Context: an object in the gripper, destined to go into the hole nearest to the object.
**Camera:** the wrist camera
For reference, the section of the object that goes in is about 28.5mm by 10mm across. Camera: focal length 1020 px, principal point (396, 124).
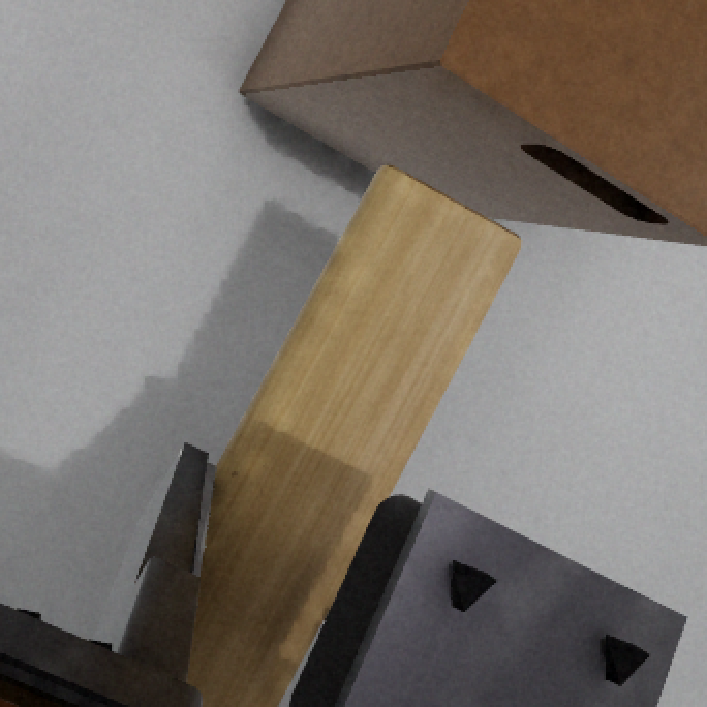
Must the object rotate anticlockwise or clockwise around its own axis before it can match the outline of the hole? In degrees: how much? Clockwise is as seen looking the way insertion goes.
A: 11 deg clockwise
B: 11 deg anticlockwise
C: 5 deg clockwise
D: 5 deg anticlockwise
A
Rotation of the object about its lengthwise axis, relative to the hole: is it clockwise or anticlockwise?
anticlockwise
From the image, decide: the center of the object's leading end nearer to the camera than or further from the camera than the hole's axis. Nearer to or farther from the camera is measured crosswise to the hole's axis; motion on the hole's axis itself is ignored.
nearer
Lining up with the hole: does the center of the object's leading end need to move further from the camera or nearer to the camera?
further
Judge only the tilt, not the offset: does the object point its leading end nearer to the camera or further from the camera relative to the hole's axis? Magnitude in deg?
8 deg nearer
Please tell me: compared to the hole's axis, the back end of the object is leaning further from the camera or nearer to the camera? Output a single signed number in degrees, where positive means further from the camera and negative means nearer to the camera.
8
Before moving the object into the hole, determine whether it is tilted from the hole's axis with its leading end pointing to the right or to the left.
right
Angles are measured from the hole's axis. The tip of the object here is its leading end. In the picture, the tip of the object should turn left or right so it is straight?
left
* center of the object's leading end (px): (454, 200)
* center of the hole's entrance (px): (594, 185)
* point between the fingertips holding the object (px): (271, 535)
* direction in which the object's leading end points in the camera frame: [0.48, -0.87, 0.08]
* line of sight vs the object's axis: 88 deg
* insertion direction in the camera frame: [0.43, -0.88, 0.22]
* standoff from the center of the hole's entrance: 13.4 mm
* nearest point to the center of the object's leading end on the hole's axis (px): (565, 253)
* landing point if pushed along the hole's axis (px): (485, 132)
